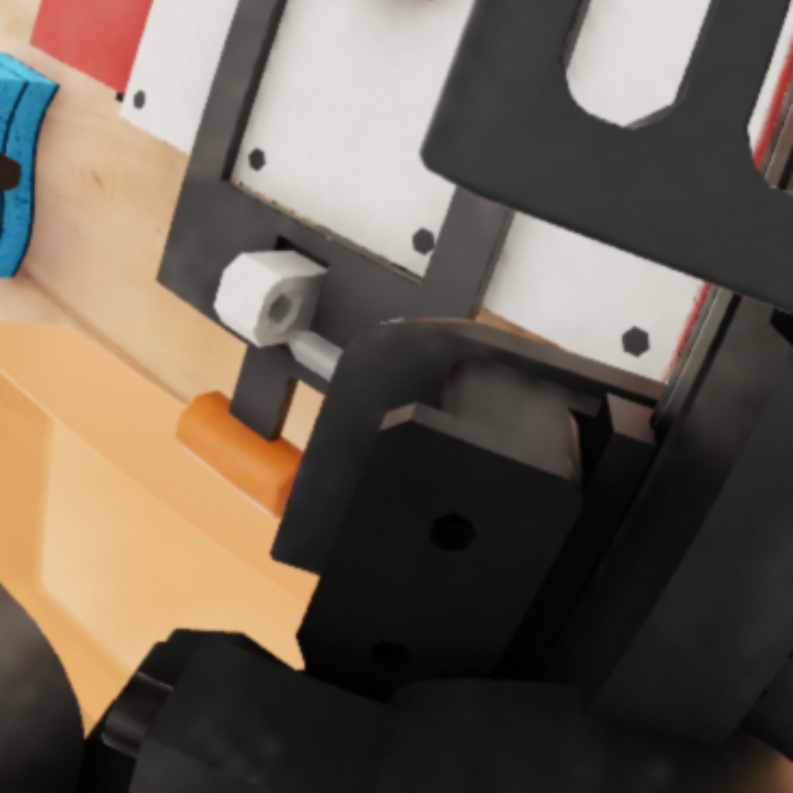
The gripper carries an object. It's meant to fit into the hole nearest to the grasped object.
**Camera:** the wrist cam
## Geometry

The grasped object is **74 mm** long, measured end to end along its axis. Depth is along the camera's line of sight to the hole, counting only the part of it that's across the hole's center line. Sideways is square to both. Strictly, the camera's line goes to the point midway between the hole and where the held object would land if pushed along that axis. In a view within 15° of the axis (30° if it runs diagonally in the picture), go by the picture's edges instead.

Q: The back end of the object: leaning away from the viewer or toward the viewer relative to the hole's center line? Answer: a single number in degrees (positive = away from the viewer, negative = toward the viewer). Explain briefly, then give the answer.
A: If it were straight, the object would be seen about 59° from end-on
It's seen about 57° from end-on
Its back end leans 59 - 57 = 2° toward the viewer, so its leading end points away from the viewer
Final answer: -2
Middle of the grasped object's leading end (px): (290, 336)
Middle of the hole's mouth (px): (283, 311)
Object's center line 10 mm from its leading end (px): (326, 359)
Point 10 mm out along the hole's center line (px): (320, 333)
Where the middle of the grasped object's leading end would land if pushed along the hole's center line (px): (278, 329)
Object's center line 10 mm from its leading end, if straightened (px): (327, 359)
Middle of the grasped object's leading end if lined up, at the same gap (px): (296, 318)
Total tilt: 1°
